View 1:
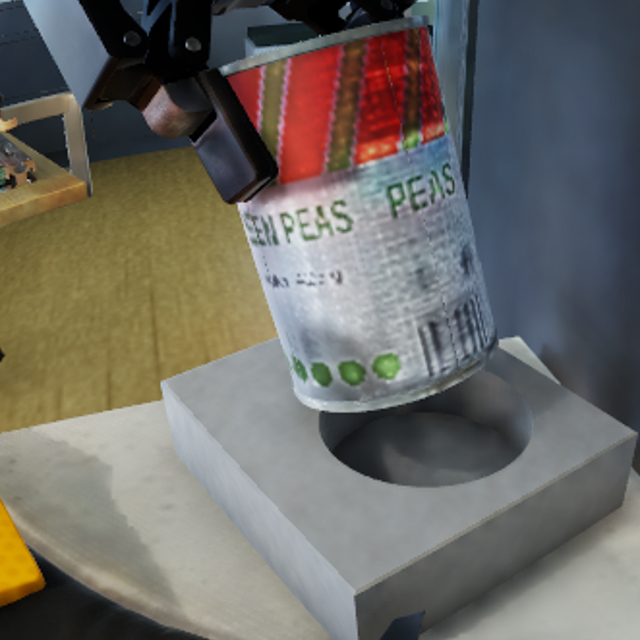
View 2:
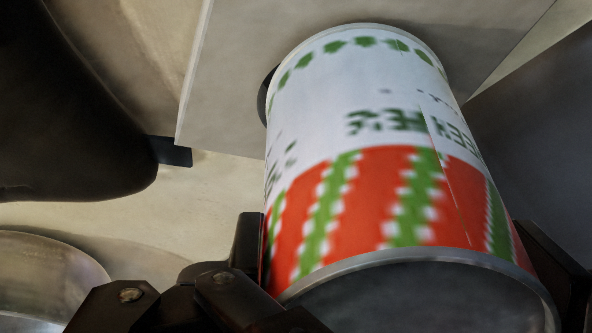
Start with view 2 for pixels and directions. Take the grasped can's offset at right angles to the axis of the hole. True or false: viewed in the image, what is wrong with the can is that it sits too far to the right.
True

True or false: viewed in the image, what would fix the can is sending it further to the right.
False

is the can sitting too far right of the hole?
yes

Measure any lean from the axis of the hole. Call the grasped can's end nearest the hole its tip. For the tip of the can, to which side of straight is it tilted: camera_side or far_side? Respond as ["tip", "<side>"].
["tip", "far_side"]

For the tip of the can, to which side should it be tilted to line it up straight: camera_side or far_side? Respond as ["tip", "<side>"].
["tip", "camera_side"]

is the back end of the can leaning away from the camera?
no

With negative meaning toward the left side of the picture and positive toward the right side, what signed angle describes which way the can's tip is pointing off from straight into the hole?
-2°

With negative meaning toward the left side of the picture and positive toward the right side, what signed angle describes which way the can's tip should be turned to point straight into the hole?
+2°

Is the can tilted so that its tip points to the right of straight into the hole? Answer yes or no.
no

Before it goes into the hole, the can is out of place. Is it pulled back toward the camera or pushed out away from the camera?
Pulled back
